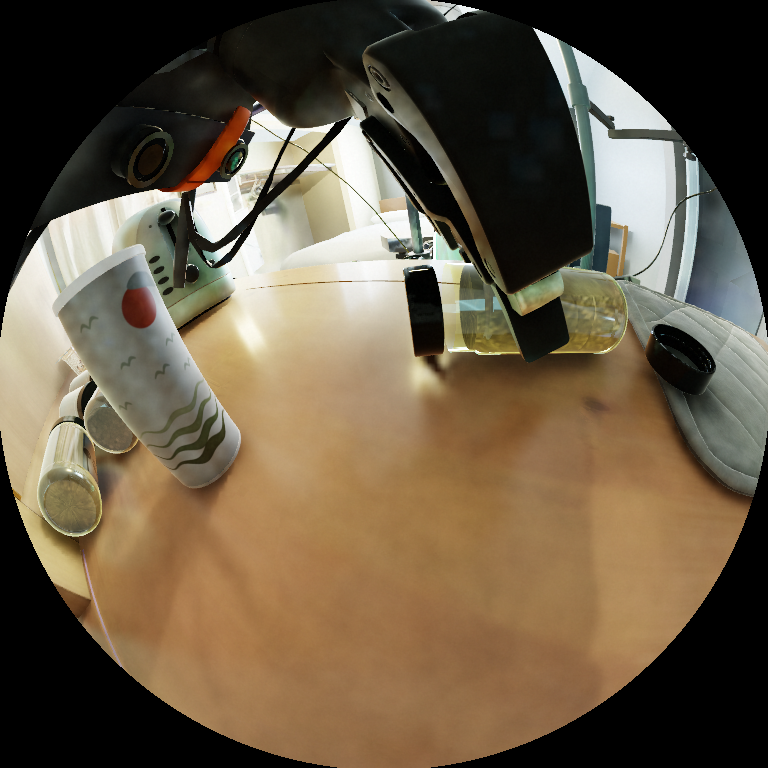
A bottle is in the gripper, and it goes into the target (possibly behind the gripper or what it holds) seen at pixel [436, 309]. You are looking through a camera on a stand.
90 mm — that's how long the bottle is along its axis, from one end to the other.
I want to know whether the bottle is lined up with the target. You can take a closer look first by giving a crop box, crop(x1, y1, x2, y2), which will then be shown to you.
crop(370, 170, 660, 460)
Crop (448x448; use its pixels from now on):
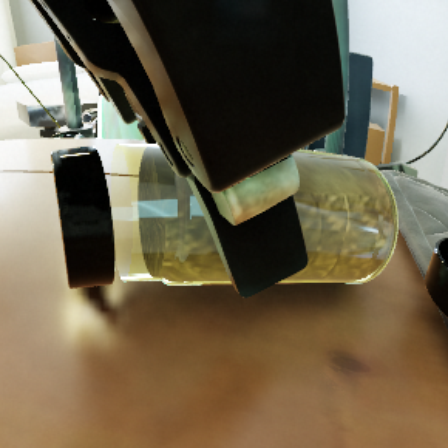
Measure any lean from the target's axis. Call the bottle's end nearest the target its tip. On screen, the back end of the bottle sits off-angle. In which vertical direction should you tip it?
Up
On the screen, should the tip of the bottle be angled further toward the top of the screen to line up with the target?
No
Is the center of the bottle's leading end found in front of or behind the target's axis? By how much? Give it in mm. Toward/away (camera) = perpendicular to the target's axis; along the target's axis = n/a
Hard to tell from this view: somewhere between 22.0 mm in front and 4.0 mm in front. I'd look again from closer, or from another side.
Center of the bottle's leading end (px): (120, 212)
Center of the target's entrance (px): (102, 214)
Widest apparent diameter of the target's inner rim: 132 px
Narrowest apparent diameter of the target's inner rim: 15 px
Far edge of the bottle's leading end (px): (111, 213)
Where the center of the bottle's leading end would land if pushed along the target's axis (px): (107, 213)
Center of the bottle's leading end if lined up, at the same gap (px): (114, 213)
